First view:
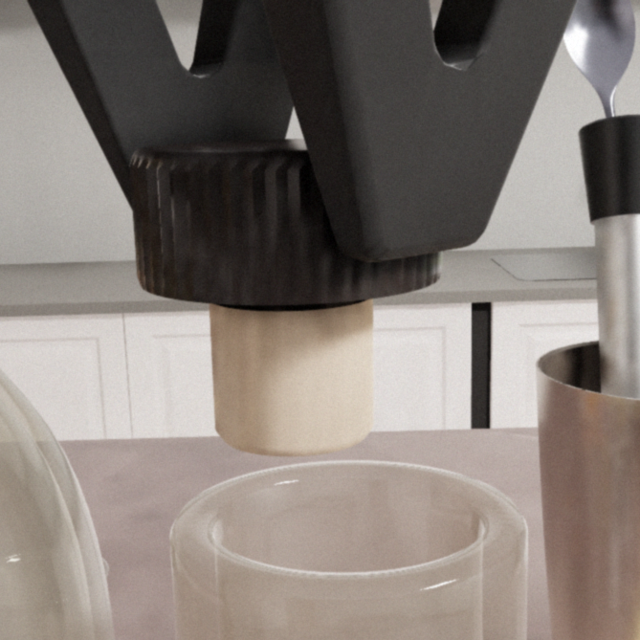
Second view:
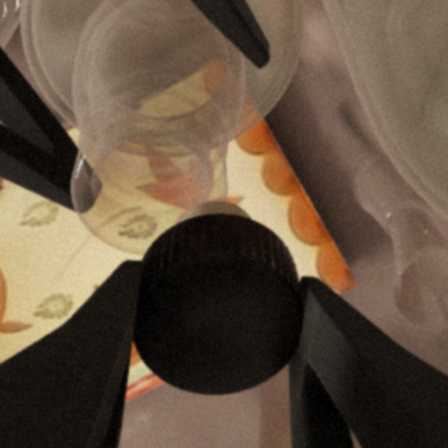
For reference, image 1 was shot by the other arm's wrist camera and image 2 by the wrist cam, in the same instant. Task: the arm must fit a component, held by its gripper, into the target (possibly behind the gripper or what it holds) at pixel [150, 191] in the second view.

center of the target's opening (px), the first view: [347, 515]
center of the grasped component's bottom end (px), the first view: [294, 433]
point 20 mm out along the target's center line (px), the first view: [342, 280]
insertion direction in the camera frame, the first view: [0.03, 0.97, 0.24]
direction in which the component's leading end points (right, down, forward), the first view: [0.02, 0.97, 0.26]
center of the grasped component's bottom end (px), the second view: [215, 232]
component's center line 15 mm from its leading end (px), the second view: [217, 281]
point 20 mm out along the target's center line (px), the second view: [144, 254]
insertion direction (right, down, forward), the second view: [-0.09, -0.35, 0.93]
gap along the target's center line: 0.32 cm
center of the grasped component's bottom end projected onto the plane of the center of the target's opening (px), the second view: [215, 223]
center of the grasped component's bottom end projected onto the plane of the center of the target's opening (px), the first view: [296, 464]
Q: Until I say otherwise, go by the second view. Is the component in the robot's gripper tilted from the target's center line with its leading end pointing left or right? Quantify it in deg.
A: 1 degree right
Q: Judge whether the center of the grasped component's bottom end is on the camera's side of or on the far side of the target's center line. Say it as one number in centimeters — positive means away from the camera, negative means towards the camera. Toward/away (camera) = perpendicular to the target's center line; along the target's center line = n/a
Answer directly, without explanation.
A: +0.72
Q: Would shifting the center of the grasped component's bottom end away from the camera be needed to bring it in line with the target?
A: no
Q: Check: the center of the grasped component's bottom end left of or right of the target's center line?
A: right
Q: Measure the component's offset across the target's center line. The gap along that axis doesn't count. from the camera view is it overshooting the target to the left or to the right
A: to the right
